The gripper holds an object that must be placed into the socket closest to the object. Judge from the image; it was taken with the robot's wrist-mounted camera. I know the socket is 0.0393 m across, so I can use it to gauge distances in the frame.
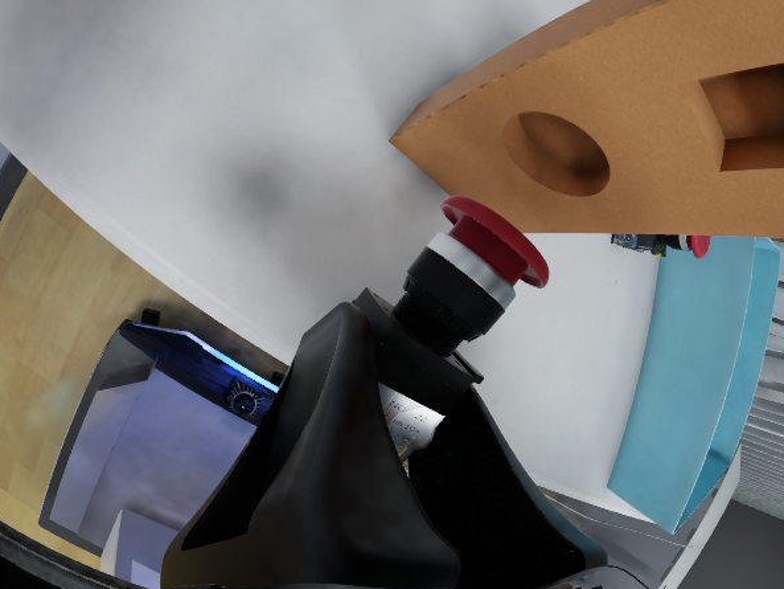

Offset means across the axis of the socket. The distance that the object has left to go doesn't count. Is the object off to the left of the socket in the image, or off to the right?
It's off to the left.
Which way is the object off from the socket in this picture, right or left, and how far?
Left, 2.2 mm
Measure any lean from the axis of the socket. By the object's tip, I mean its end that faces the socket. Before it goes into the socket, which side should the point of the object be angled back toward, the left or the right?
It should be angled back toward the left.
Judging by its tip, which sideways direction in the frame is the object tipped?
Right
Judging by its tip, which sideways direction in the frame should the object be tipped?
Left
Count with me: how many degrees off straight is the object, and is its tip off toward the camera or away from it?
10 degrees, toward the camera.
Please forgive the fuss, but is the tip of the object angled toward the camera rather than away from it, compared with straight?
Yes
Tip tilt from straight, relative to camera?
10° toward the camera.
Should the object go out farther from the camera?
Yes
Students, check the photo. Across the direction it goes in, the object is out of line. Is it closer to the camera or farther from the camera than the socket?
Closer
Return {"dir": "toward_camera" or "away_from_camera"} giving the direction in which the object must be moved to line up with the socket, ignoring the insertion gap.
{"dir": "away_from_camera"}
